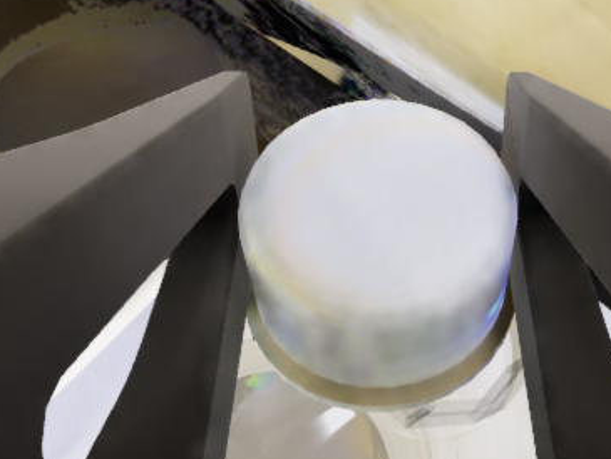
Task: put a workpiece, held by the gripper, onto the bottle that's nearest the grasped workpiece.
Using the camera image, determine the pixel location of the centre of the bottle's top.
(459, 317)
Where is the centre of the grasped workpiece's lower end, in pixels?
(383, 285)
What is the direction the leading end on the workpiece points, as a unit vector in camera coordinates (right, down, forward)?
[-0.08, 0.63, 0.77]
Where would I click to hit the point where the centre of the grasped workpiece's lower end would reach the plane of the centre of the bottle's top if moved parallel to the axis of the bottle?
(373, 299)
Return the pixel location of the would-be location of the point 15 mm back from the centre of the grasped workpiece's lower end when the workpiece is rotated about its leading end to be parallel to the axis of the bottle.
(409, 246)
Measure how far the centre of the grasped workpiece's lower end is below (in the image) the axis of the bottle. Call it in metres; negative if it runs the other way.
-0.0015
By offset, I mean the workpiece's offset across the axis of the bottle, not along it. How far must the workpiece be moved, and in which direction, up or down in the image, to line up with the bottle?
1.5 mm down
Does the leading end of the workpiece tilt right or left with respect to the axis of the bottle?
right
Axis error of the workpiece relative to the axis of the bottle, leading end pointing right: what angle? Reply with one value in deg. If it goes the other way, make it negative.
12
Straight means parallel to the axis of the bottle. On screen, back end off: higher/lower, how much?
Higher, 15°
